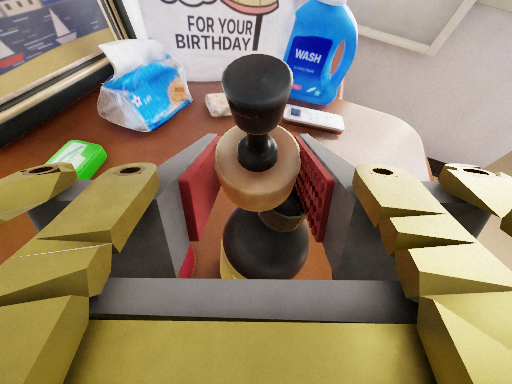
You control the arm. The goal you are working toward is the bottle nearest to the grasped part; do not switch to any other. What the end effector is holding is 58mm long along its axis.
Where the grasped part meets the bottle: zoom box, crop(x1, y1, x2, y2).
crop(120, 20, 380, 280)
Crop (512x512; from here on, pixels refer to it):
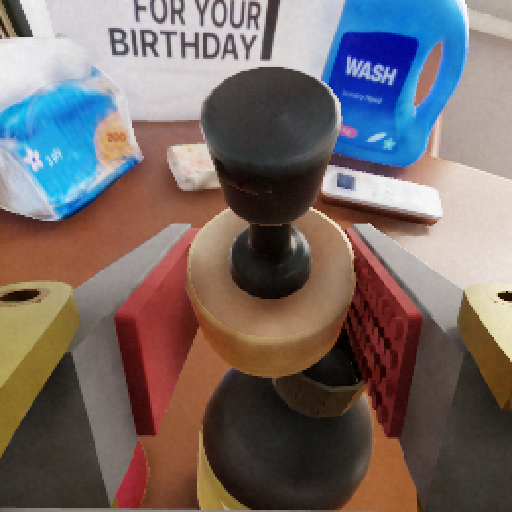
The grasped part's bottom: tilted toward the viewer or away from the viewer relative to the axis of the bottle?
away
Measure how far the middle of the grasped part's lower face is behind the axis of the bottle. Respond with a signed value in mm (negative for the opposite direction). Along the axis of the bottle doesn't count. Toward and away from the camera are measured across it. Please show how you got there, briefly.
Bottom at [270, 311], bottle at [331, 345]
Gap along the axis ≈ 15.1 mm
Pushed straight on, it lands at [262, 343]
Its miss has a component of 23.2 px toward the viewer
Scale that way ≈ 2.69 px/mm
Offset = 23.2 / 2.69 = 8.6 mm
So: -8.6
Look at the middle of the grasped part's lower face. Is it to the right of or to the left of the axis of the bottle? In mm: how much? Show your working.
Bottom at [270, 311], bottle at [331, 345]
Gap along the axis ≈ 15.1 mm
Pushed straight on, it lands at [262, 343]
Its miss has a component of 64.5 px to the left
Scale that way ≈ 3.36 px/mm
Offset = 64.5 / 3.36 = 19.2 mm
So: left, 19.2 mm
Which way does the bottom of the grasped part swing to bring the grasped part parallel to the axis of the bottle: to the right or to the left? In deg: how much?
left, 5°
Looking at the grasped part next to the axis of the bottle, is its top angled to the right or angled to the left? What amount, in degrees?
left, 5°
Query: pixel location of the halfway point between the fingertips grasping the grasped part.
[270, 270]
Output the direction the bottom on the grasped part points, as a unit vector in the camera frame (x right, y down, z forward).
[0.01, 0.40, 0.92]
